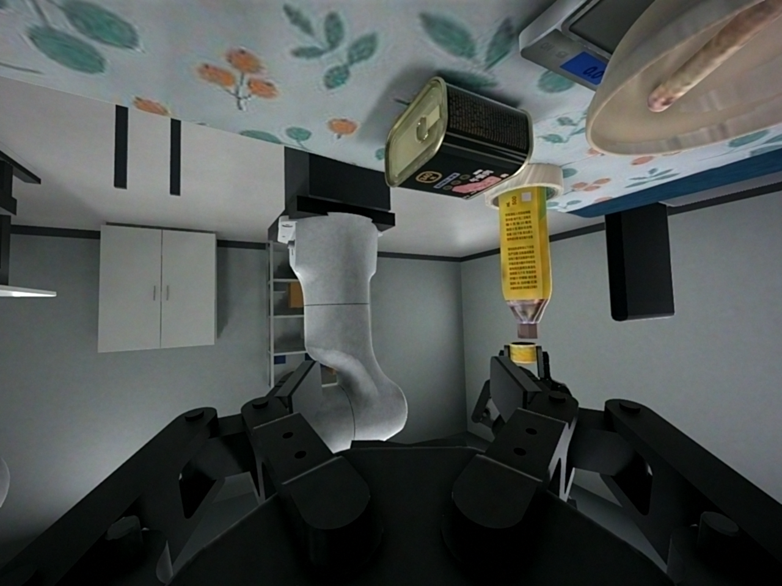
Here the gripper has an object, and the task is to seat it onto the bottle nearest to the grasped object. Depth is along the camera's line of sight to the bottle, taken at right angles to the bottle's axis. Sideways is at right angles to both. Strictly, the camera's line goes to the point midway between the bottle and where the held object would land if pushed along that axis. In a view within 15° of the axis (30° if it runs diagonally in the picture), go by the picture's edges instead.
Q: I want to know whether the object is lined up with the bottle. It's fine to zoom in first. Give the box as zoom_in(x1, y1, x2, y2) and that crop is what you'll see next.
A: zoom_in(460, 300, 560, 400)
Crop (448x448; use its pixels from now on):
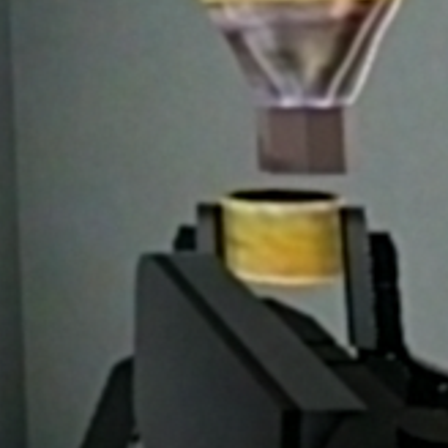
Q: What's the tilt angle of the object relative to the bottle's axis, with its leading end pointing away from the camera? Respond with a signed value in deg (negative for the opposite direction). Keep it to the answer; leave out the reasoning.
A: -1.0
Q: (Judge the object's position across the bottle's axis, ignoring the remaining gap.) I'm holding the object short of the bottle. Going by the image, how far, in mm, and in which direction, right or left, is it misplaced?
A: 7.9 mm, left
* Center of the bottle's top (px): (308, 171)
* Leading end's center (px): (280, 195)
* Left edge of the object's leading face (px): (219, 195)
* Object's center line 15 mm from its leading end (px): (283, 248)
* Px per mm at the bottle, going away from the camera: 0.4
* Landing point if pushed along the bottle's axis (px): (279, 171)
